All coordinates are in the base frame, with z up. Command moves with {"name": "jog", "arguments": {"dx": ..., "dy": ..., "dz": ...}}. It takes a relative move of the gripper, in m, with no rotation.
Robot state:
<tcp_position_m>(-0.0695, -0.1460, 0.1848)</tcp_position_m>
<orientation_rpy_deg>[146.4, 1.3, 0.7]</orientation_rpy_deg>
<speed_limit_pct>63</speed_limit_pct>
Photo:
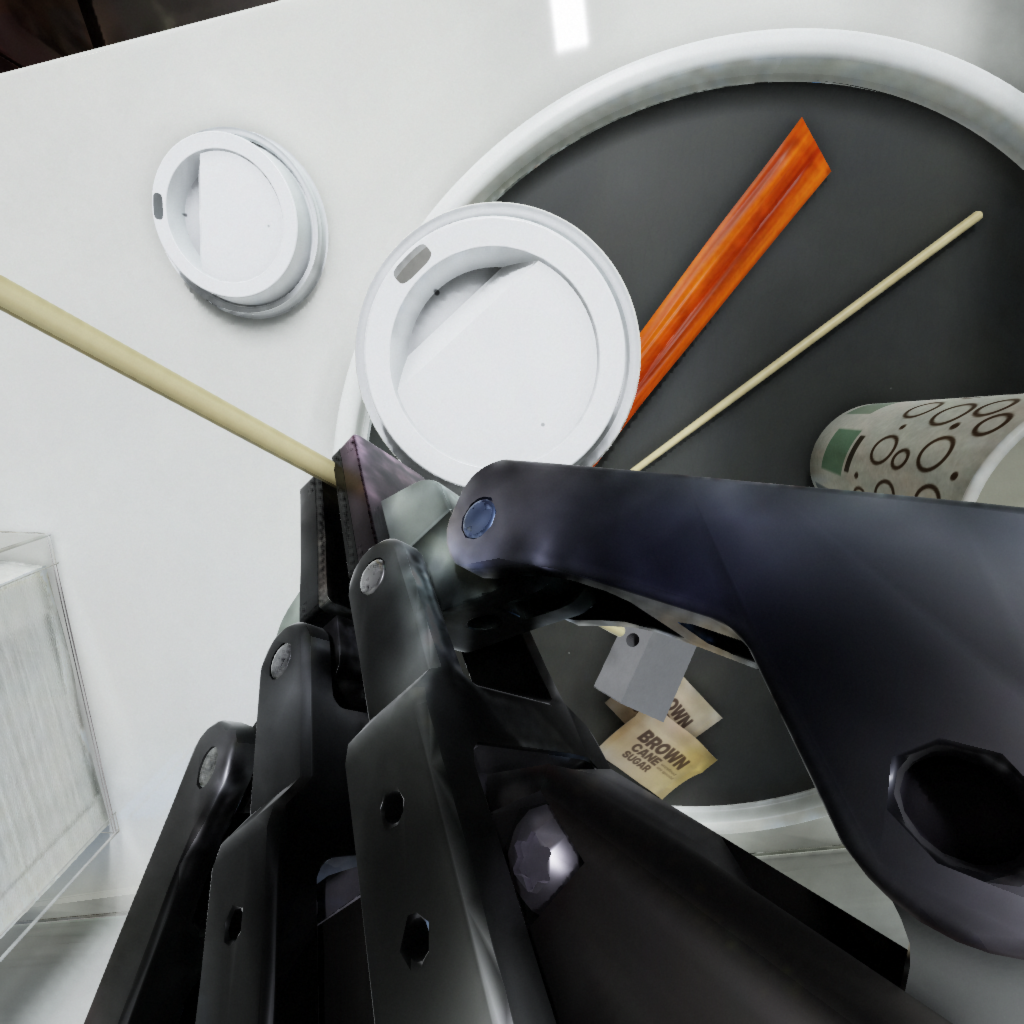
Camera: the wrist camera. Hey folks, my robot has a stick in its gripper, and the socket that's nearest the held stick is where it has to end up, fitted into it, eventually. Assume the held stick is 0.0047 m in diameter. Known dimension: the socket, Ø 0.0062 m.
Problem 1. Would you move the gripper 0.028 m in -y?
{"name": "jog", "arguments": {"dx": 0.0000, "dy": -0.0280, "dz": 0.0000}}
